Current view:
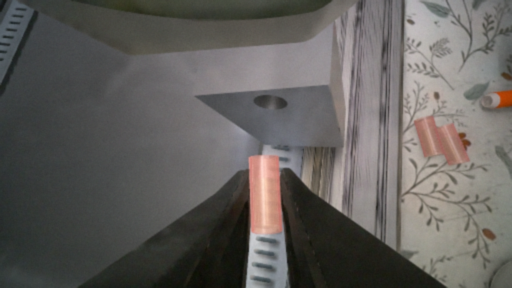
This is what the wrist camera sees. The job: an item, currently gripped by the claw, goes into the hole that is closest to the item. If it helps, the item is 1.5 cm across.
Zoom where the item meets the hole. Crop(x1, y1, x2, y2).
crop(150, 30, 390, 270)
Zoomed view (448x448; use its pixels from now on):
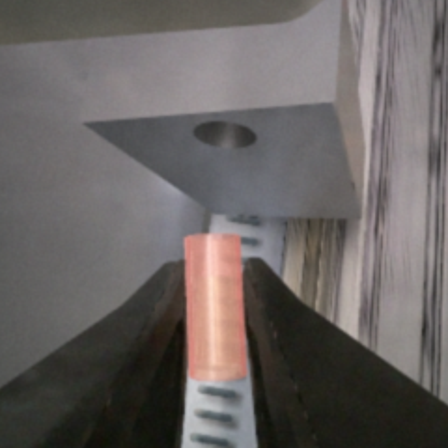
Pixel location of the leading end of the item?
(212, 236)
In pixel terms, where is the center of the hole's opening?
(224, 135)
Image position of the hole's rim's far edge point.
(223, 147)
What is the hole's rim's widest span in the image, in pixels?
64
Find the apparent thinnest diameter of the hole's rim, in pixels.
26
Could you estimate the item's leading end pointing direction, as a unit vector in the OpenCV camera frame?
[-0.03, -0.98, 0.17]
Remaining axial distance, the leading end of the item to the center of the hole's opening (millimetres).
30.1 mm
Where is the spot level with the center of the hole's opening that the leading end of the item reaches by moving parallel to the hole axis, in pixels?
(225, 132)
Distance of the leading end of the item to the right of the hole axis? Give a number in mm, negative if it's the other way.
0.1
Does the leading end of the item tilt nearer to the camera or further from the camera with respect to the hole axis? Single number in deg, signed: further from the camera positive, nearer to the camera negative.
-3
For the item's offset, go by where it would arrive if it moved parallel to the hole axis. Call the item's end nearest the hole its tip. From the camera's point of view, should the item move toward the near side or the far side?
Toward the far side.
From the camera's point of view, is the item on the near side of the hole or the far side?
The near side.
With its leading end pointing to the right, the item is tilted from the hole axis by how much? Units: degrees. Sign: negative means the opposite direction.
-10
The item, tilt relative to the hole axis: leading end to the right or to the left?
left
